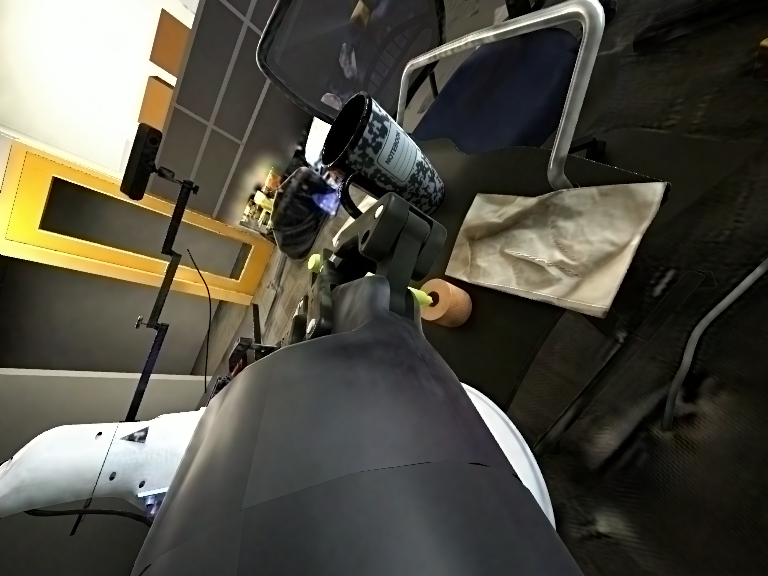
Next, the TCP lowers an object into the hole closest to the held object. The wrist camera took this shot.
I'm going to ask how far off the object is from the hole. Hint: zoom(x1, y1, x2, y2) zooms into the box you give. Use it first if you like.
zoom(370, 250, 470, 350)
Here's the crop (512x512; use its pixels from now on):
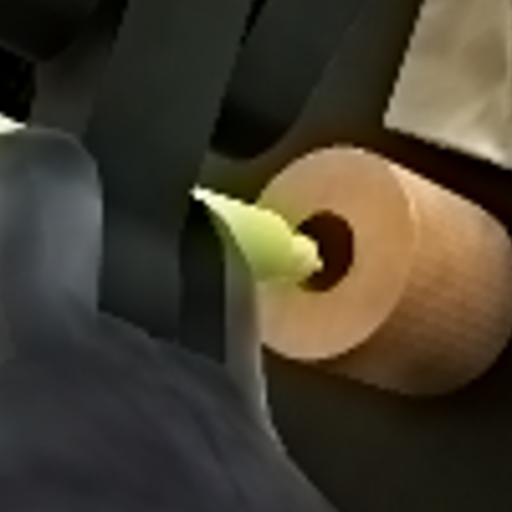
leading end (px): [319, 266]
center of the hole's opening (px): [319, 252]
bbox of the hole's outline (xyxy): [285, 211, 355, 293]
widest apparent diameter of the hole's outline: 84 px
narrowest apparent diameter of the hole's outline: 66 px
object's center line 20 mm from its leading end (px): [258, 246]
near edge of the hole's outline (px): [351, 264]
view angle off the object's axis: 38°
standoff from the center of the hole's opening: 0.2 cm
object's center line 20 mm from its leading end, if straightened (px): [258, 242]
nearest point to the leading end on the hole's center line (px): [315, 250]
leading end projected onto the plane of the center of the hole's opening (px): [324, 268]
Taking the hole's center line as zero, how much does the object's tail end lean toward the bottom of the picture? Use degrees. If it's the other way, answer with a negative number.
+2
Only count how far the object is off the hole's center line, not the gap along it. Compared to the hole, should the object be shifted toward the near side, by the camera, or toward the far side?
Toward the far side, 3 mm.
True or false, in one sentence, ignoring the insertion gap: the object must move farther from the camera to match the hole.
True, it must move farther from the camera.
